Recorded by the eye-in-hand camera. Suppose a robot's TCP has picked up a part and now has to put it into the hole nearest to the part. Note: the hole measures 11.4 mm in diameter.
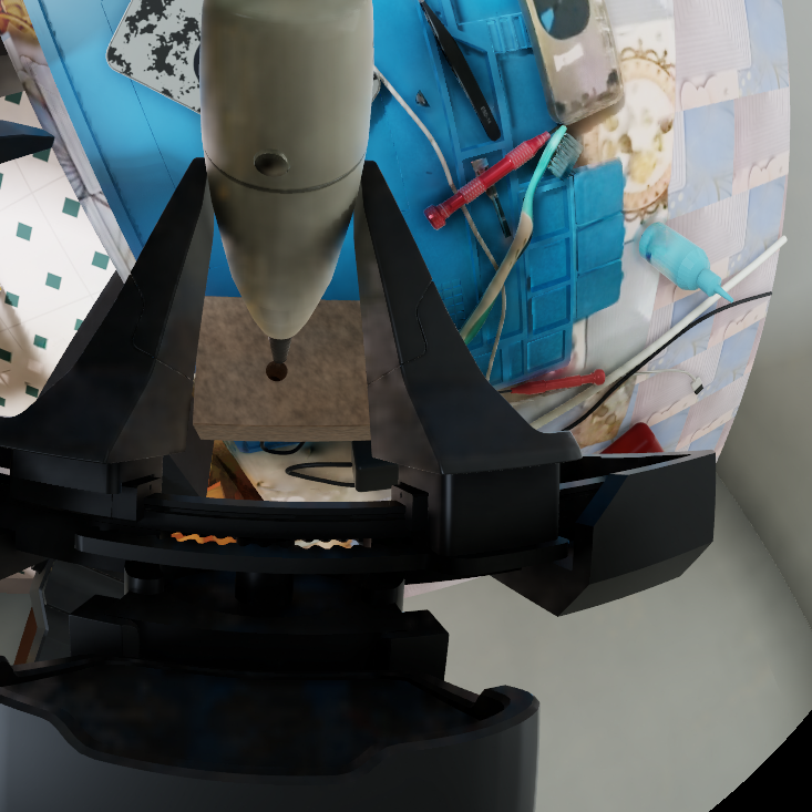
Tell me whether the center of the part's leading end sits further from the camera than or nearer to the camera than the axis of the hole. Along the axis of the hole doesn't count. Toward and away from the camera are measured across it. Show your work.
Leading end at (279, 357), hole at (276, 370)
Gap along the axis ≈ 34.0 mm
Pushed straight in, it lands at (274, 377)
Its miss has a component of 7.0 px nearer to the camera
Scale that way ≈ 1.83 px/mm
Offset = 7.0 / 1.83 = 3.8 mm
So: Nearer
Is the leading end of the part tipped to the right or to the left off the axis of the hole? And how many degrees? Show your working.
Leading end at (279, 357)
50 mm back along its center line: (281, 307)
If it were straight, that would be at (291, 313)
The difference has a component of 11.2 px to the left
At about 2.8 px/mm, that's 11.2 / 2.8 = 4.0 mm
Its rear end leans asin(4.0 / 50) = 5° that way, so its leading end points to the right
So: Right, 5°
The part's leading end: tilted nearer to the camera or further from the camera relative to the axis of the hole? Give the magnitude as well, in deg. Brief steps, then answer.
If it were straight, the part would be seen about 19° from end-on
It's seen about 21° from end-on
Its rear end leans 21 - 19 = 2° further from the camera, so its leading end points nearer to the camera
So: Nearer, 2°
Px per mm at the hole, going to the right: 1.9
